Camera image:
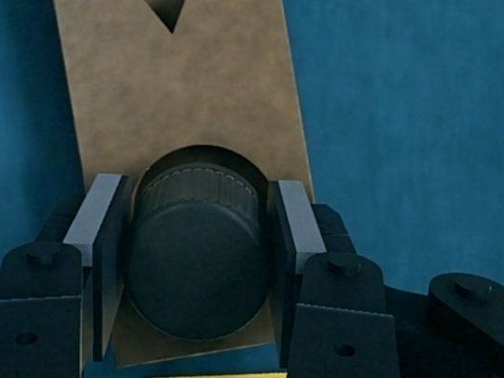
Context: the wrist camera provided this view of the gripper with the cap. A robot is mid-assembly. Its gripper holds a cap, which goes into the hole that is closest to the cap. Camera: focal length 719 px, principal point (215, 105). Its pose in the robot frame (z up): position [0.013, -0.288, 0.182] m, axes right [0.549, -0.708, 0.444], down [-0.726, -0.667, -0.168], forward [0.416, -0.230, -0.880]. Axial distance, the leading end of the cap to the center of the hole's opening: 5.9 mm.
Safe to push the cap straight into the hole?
Not yet. Tilt the cap's back end 14 degrees toward the top of the picture, pivoting on its leading end. Then slide it straight in.

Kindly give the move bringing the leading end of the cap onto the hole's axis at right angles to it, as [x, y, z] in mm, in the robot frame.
[0.2, -0.5, 0.2]

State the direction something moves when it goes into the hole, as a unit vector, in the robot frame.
[0.44, -0.22, -0.87]

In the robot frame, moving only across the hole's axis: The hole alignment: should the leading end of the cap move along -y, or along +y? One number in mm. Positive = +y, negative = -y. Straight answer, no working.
-0.5
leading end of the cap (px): (200, 229)
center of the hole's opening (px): (204, 225)
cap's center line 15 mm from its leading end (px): (197, 263)
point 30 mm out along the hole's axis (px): (200, 256)
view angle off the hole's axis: 11 degrees
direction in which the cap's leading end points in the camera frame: [0.02, -0.27, 0.96]
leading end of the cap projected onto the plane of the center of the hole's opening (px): (201, 224)
